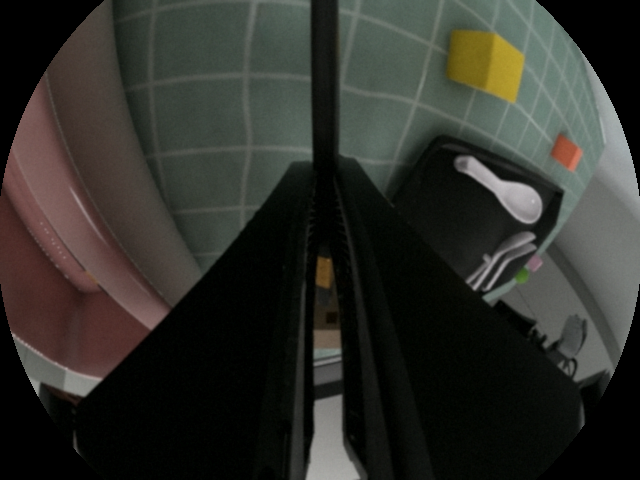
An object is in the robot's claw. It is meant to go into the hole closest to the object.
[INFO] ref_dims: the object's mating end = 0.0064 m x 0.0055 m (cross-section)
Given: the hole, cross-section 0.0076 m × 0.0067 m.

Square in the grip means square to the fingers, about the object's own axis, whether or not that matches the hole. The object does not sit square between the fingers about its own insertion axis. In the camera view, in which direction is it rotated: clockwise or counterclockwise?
Clockwise
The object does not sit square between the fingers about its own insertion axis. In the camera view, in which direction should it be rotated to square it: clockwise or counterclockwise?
Counterclockwise
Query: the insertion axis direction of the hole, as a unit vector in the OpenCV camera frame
[0.01, 0.71, 0.71]
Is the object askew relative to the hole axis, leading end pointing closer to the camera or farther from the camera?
farther
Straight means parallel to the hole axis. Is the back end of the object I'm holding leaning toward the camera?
Yes.
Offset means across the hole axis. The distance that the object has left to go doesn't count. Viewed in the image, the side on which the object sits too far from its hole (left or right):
Left
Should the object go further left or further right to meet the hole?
right
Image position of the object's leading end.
(325, 301)
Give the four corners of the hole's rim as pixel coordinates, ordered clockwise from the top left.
(325, 311), (338, 311), (338, 324), (325, 324)
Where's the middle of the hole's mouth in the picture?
(332, 317)
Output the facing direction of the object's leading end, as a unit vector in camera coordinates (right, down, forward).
[0.01, 0.69, 0.73]
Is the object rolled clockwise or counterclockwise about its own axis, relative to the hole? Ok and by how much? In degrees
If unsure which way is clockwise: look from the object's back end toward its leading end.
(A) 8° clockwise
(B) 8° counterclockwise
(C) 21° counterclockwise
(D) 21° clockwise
D
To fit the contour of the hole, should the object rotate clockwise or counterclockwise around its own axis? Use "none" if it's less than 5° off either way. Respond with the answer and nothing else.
counterclockwise
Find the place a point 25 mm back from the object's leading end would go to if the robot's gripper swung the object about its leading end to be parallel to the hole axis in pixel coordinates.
(325, 268)
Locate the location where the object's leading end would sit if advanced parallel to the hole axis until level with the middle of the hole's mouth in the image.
(324, 317)
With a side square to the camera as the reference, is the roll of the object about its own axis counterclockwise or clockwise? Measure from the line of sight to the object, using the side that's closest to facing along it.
clockwise
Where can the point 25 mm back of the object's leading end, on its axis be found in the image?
(325, 270)
